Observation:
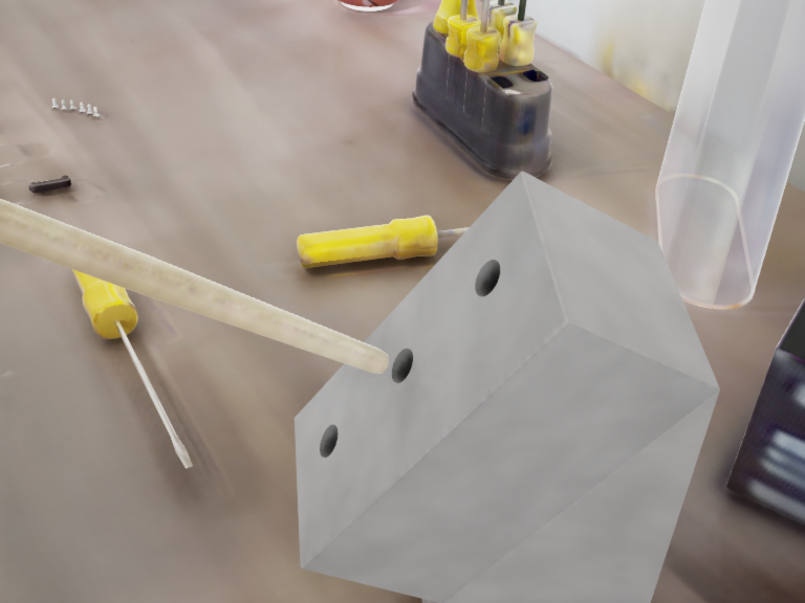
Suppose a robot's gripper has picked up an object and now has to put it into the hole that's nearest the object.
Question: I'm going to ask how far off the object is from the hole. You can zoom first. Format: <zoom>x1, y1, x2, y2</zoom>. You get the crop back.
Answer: <zoom>250, 240, 470, 460</zoom>
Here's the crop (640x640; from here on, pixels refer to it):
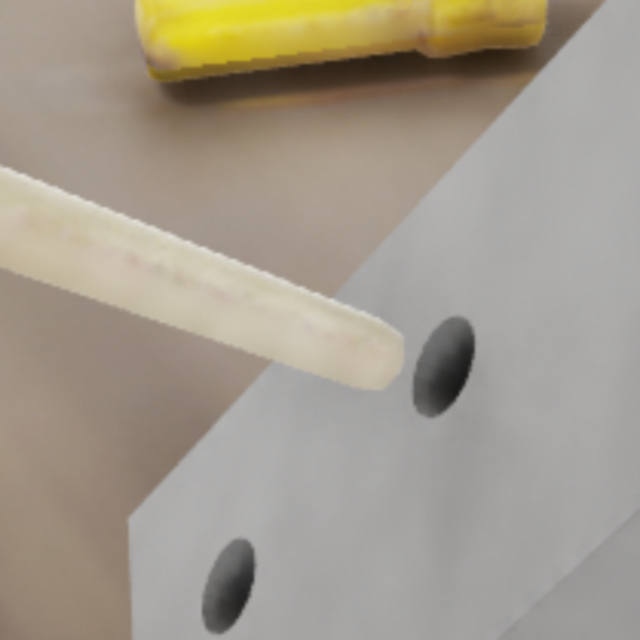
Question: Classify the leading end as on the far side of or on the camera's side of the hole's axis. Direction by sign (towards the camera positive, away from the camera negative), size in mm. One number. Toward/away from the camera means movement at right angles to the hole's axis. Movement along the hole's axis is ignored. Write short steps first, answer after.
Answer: Leading end at (395, 363), hole at (443, 366)
Gap along the axis ≈ 6.4 mm
Pushed straight in, it lands at (464, 389)
Its miss has a component of 27.8 px towards the camera
Scale that way ≈ 6.39 px/mm
Offset = 27.8 / 6.39 = 4.4 mm
Answer: +4.4
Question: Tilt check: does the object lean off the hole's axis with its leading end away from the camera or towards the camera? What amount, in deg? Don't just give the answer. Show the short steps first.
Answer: Leading end at (395, 363)
20 mm back along its center line: (166, 278)
If it were straight, that would be at (167, 278)
The difference has a component of 1.0 px away from the camera
At about 5.57 px/mm, that's 1.0 / 5.57 = 0.2 mm
Its tail end leans asin(0.2 / 20) = 1° that way, so its leading end points towards the camera
Answer: towards, 1°
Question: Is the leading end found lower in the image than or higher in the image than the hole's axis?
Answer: lower
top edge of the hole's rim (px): (462, 315)
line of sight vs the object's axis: 62°
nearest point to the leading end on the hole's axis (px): (375, 341)
